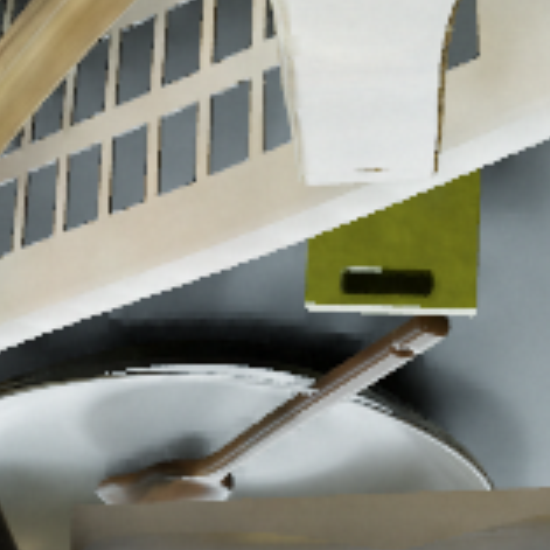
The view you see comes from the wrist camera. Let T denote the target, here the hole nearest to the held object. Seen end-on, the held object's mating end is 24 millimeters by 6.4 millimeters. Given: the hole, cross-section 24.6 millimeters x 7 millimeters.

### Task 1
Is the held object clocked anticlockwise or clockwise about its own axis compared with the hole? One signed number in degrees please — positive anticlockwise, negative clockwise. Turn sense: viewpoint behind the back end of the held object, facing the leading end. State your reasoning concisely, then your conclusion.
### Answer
Across its leading end, its midline runs from [299, 168] to [433, 161]
Matched to the hole, that would run from [299, 162] to [433, 167]
So it's rolled about 5° anticlockwise
So: +5
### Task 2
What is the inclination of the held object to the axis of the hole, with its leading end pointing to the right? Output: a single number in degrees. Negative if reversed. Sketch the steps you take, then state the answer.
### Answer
Leading end at [366, 164]
50 mm back along its center line: [369, 124]
If it were straight, that would be at [357, 129]
The difference has a component of 11.9 px to the right
At about 6.64 px/mm, that's 11.9 / 6.64 = 1.8 mm
Its back end leans asin(1.8 / 50) = 2° that way, so its leading end points to the left
So: -2
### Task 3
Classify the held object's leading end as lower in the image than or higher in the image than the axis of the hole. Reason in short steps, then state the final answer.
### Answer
Leading end at [366, 164], hole at [386, 281]
Gap along the axis ≈ 228.3 mm
Pushed straight in, it lands at [389, 258]
Its miss has a component of 23.3 px toward the top of the picture
Scale that way ≈ 3.84 px/mm
Offset = 23.3 / 3.84 = 6.1 mm
So: higher
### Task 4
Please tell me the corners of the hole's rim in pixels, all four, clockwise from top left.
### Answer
[339, 266], [433, 269], [433, 296], [338, 293]
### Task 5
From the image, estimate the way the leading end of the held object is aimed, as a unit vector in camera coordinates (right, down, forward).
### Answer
[-0.05, 0.19, 0.98]
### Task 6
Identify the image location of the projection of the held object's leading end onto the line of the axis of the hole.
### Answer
[361, 200]
